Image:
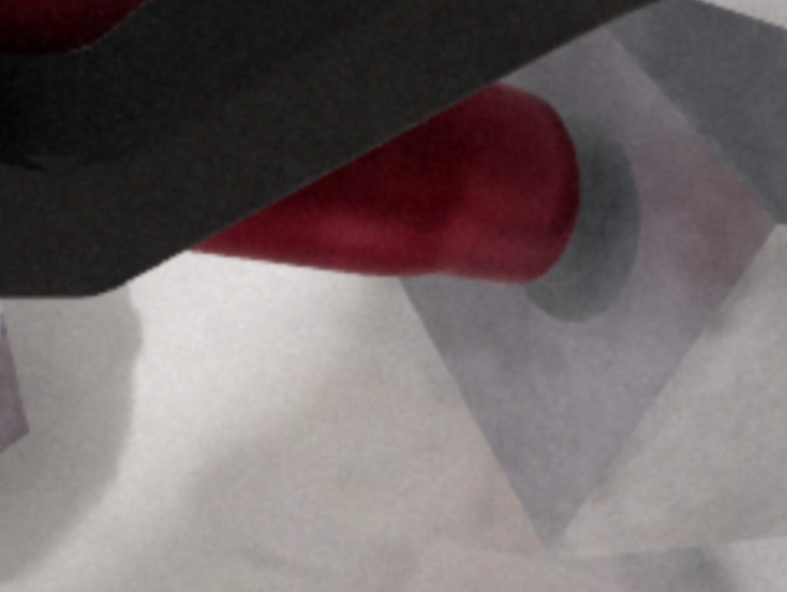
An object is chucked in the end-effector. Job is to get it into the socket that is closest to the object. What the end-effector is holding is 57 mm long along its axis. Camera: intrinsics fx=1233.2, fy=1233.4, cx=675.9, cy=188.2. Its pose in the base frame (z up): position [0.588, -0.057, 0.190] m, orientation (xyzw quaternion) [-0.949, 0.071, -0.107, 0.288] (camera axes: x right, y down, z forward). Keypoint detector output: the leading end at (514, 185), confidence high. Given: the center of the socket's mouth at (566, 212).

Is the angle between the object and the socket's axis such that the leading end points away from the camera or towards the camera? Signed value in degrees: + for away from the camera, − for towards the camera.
4
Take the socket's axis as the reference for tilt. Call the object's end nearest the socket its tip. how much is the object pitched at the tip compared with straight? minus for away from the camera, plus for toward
-4°
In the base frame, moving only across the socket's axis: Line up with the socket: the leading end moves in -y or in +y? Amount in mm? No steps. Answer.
0 mm
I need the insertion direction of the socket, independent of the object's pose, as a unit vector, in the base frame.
[0.84, 0.13, -0.52]
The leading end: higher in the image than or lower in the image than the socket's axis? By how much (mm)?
1 mm higher
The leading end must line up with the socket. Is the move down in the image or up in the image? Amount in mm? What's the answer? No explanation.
1 mm down
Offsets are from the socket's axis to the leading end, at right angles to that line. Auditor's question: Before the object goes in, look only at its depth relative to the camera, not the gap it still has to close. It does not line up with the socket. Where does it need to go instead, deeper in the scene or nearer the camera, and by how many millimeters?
Deeper in the scene, 2 mm
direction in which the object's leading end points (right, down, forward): [0.65, 0.16, 0.74]
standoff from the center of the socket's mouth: 6 mm
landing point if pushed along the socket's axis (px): (582, 196)
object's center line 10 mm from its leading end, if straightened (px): (388, 164)
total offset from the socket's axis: 2 mm
